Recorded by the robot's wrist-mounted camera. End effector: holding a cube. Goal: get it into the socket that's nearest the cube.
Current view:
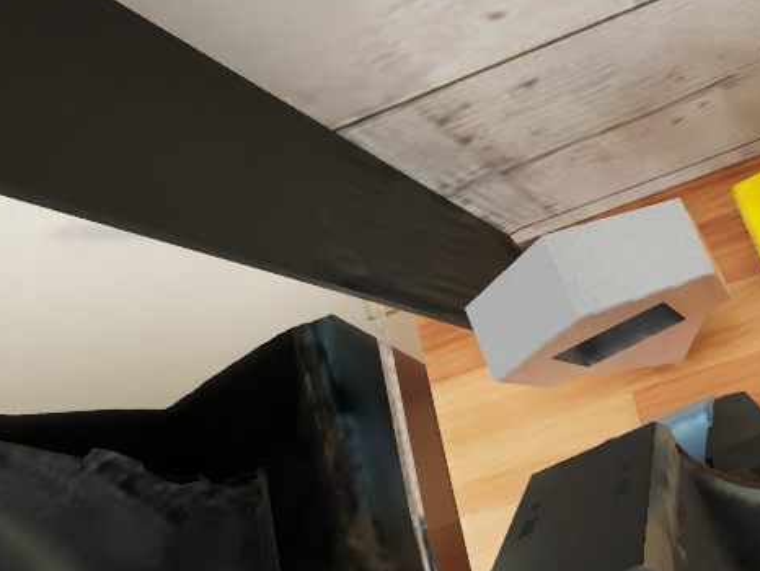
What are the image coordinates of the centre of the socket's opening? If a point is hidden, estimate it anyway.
(622, 337)
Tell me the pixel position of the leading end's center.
(660, 421)
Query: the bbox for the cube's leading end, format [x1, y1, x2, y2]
[597, 392, 714, 455]
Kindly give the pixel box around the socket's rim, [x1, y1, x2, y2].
[548, 301, 686, 367]
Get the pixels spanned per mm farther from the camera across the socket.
0.8
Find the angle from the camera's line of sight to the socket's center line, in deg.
77°
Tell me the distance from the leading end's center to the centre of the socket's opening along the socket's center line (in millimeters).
26.7 mm
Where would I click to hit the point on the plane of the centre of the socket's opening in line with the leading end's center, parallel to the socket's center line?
(621, 333)
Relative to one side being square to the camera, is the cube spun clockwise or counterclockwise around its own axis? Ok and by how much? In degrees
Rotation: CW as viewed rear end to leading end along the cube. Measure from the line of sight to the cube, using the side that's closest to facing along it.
counterclockwise, 13°
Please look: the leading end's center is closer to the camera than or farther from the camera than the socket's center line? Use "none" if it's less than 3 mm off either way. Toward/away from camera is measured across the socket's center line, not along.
closer
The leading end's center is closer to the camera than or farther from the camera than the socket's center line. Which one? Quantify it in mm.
closer, 4.9 mm
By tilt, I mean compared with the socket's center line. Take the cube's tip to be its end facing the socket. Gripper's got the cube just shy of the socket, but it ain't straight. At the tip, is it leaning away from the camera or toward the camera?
Toward
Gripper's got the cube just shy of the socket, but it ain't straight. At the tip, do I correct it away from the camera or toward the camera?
Away
